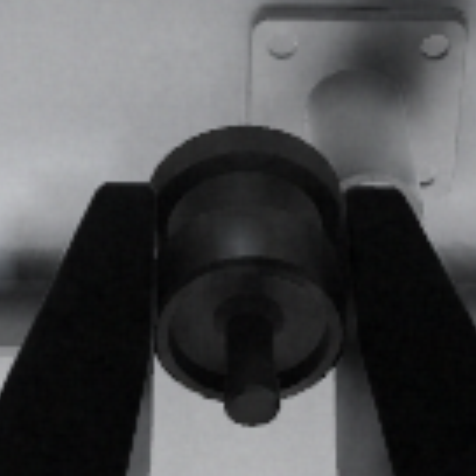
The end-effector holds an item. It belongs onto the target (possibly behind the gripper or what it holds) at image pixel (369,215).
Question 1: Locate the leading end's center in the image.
[243, 201]
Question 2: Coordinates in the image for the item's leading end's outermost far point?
[252, 276]
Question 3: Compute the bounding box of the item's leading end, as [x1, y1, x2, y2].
[144, 121, 342, 276]
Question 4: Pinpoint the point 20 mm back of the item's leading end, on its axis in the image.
[251, 386]
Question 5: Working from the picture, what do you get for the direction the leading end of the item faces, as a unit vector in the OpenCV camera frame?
[0.00, -0.60, 0.80]
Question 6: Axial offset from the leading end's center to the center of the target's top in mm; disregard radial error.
3 mm
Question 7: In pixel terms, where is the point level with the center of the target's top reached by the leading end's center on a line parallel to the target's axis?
[242, 182]
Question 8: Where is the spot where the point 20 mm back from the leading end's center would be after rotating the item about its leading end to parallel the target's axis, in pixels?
[251, 369]
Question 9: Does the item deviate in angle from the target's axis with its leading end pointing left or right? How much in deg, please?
0°
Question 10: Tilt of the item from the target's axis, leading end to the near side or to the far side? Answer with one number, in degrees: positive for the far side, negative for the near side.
-4
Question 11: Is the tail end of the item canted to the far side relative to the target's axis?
Yes
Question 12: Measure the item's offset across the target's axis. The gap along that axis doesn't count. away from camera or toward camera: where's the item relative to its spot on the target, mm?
toward camera, 4 mm
